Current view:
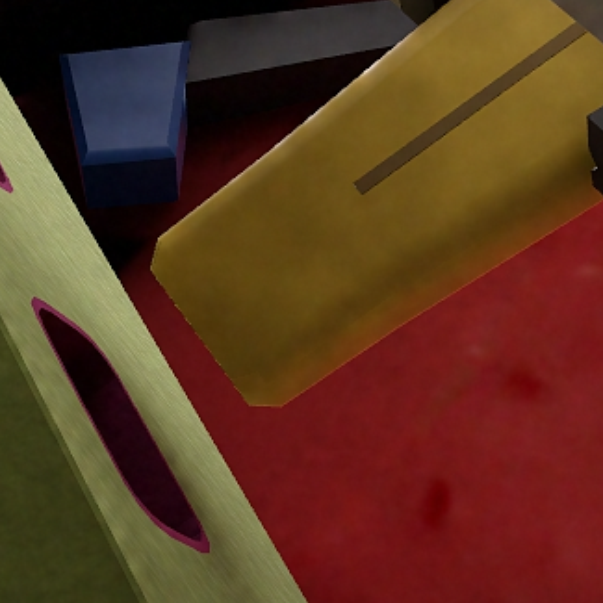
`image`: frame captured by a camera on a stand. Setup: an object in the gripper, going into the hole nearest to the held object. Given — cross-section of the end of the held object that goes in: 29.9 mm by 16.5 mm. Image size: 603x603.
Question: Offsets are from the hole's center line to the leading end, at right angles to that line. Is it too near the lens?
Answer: No
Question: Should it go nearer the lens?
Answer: Yes
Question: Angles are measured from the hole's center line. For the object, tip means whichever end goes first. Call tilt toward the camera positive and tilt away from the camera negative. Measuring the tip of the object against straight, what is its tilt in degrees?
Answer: +9°
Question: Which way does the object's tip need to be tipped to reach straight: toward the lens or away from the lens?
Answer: Away from the lens, by 9°.
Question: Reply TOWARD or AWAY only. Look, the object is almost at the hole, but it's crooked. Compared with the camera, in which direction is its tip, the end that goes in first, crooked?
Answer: TOWARD
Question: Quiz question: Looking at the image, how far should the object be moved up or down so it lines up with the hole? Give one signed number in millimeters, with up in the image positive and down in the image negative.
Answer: -3 mm
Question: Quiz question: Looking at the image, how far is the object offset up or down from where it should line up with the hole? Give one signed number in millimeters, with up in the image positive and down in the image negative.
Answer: +3 mm
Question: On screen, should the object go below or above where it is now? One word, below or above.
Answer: below
